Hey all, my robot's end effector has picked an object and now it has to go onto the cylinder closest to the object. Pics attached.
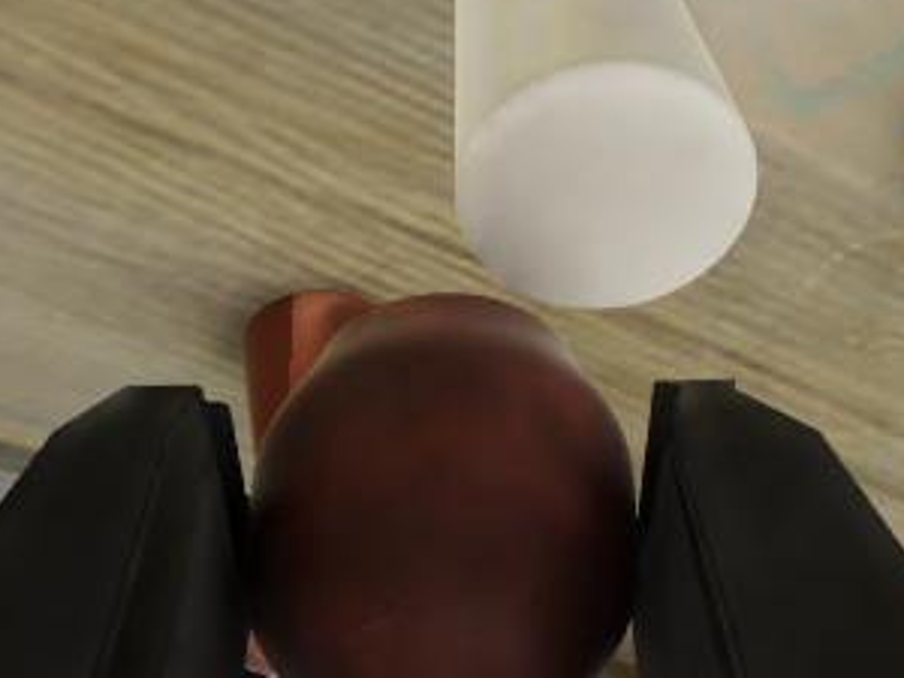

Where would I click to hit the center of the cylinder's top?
(607, 200)
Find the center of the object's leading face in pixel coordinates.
(446, 389)
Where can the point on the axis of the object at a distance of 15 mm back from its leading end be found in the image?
(444, 535)
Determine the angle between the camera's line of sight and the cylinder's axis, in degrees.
38
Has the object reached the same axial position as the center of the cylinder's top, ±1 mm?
no
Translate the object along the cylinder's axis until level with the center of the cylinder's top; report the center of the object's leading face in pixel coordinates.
(447, 323)
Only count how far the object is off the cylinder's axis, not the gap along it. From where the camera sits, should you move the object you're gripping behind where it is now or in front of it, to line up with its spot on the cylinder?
In front
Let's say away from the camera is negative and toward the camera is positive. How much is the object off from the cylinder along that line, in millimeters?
-14.1 mm
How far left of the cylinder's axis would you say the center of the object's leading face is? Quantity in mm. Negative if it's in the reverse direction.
17.1
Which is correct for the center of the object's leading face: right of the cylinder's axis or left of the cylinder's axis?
left
